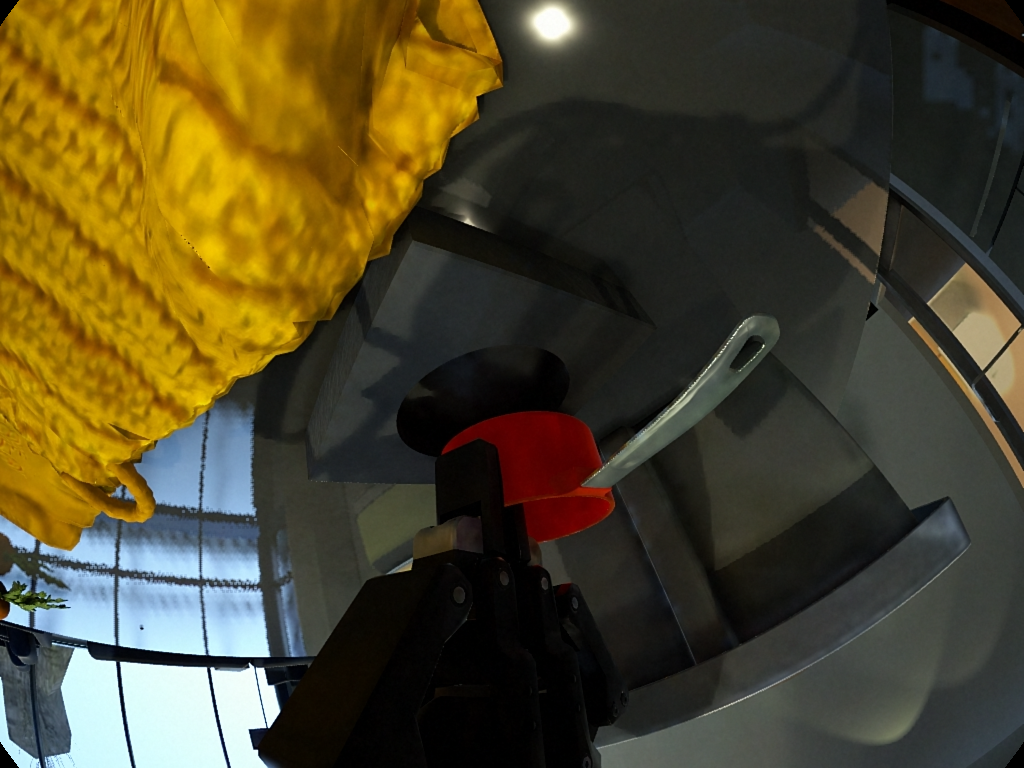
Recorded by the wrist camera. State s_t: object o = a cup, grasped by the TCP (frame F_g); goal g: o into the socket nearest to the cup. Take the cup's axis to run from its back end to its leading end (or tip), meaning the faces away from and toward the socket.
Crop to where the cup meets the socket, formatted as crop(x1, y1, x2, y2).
crop(340, 250, 680, 590)
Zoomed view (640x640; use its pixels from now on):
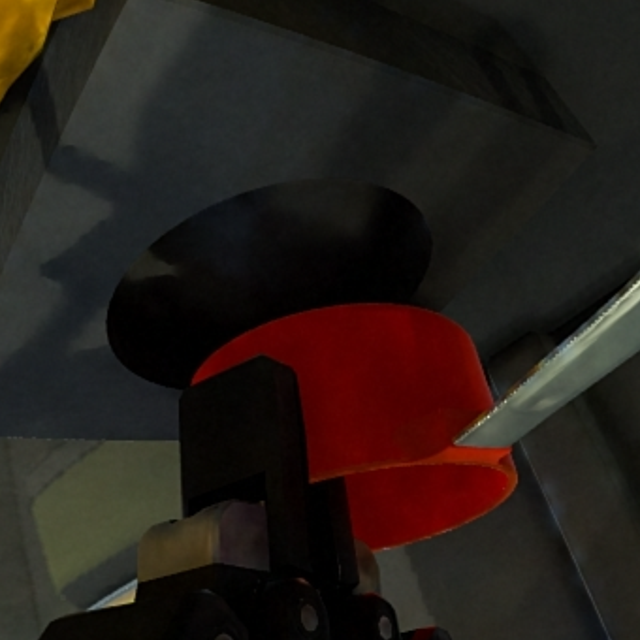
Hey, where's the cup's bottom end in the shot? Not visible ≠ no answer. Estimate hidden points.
(330, 372)
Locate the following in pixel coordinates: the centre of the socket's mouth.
(274, 300)
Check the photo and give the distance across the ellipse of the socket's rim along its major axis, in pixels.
340
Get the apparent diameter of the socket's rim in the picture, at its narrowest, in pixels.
189
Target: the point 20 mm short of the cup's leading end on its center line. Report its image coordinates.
(347, 460)
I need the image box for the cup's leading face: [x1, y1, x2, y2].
[190, 297, 468, 428]
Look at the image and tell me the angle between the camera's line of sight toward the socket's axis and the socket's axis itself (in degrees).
57
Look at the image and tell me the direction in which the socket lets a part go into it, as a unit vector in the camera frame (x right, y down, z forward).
[-0.32, -0.75, 0.58]
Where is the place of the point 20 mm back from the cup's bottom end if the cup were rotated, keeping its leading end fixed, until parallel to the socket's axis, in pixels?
(364, 454)
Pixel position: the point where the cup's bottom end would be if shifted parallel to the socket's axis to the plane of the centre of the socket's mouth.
(320, 345)
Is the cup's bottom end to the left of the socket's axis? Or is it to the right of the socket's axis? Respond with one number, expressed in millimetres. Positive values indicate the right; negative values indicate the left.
5.2
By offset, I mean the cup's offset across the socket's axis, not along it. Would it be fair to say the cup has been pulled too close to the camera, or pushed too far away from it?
pushed
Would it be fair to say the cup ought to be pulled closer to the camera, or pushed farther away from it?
pulled
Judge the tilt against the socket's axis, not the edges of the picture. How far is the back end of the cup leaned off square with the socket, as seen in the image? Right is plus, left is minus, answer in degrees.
-10°
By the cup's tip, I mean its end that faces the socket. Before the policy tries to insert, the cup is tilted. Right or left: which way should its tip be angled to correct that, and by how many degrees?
Left, 10 degrees
